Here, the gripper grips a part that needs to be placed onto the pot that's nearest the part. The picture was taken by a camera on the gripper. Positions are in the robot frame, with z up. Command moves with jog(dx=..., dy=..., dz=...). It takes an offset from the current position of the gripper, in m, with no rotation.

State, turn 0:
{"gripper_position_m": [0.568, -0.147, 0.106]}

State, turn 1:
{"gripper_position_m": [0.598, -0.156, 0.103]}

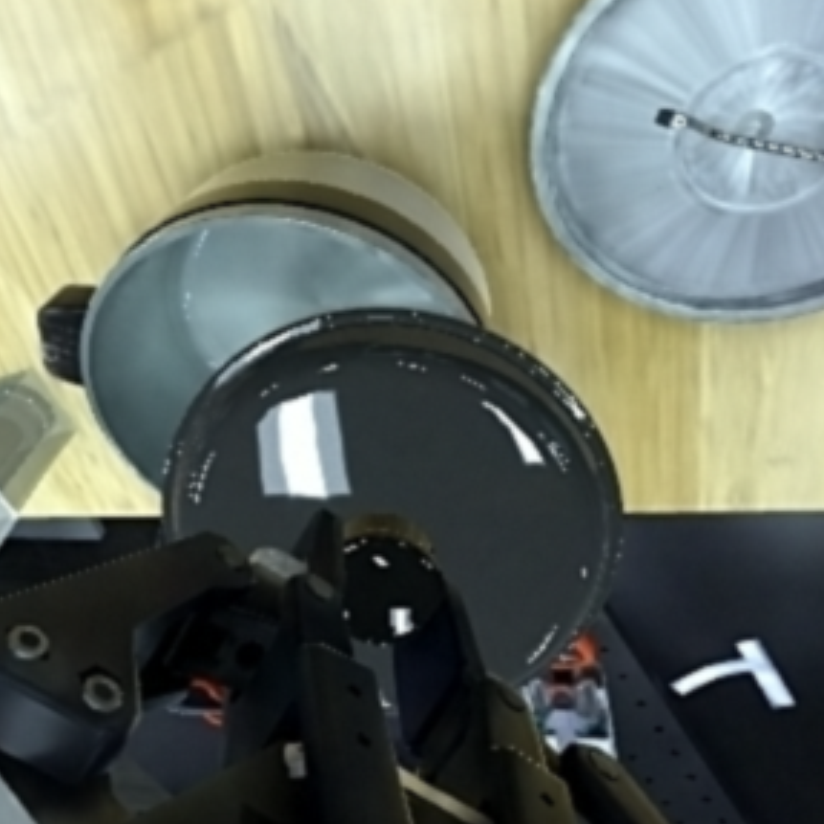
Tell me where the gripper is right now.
[0.598, -0.156, 0.103]
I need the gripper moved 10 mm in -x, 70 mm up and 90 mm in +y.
jog(dx=-0.010, dy=0.090, dz=0.070)
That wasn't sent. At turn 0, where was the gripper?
[0.568, -0.147, 0.106]
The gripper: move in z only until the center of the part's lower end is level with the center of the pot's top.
jog(dx=0.000, dy=0.000, dz=-0.022)
